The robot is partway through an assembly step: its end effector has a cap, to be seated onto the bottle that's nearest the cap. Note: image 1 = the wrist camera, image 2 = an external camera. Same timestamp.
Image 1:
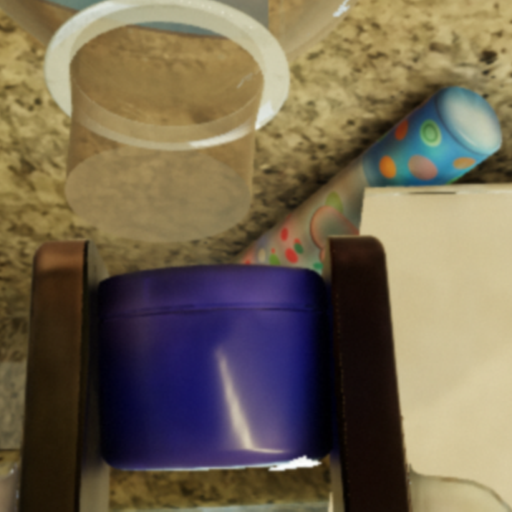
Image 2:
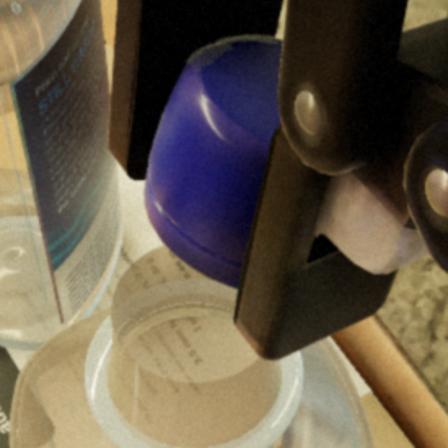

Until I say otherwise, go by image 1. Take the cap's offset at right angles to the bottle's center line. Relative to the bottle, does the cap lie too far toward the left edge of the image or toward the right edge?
It lies too far toward the right edge.

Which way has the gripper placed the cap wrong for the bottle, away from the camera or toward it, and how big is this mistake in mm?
Away from the camera, 11.2 mm.

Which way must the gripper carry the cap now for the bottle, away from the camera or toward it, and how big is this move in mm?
Toward the camera, 11.2 mm.

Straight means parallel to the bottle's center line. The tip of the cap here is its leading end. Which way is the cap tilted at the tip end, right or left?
Left

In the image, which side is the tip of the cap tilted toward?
Left

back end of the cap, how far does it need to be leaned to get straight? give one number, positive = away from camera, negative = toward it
-19°
